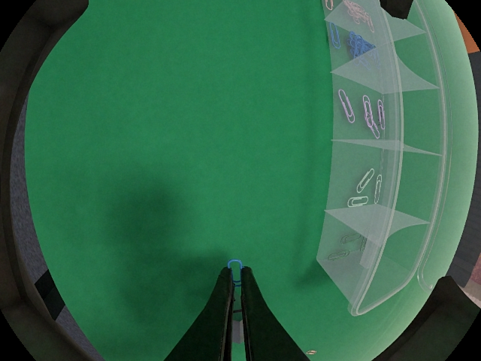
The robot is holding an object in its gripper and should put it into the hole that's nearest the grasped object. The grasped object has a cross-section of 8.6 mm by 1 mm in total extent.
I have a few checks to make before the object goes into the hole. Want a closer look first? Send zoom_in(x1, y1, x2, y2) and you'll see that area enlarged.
zoom_in(200, 220, 300, 320)
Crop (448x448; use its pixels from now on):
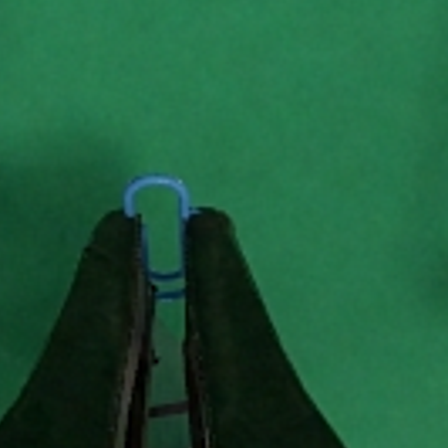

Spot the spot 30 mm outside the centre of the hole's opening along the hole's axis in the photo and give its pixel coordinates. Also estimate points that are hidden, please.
(160, 259)

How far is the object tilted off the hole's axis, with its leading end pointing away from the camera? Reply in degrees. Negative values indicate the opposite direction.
19

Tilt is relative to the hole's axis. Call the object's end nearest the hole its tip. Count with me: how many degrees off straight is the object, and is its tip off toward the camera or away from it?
19 degrees, away from the camera.

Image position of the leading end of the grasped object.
(166, 298)

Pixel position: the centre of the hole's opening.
(164, 410)

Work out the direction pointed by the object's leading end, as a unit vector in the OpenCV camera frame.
[0.01, 0.87, 0.49]

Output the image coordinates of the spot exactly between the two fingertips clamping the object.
(163, 240)

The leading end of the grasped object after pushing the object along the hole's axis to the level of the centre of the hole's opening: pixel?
(168, 390)

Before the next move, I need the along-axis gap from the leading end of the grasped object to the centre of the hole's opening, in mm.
19 mm

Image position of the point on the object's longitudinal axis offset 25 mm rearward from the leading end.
(161, 193)

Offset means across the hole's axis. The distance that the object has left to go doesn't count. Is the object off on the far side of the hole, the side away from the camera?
Yes

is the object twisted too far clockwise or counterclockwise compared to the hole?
clockwise

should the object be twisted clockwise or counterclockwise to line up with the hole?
counterclockwise
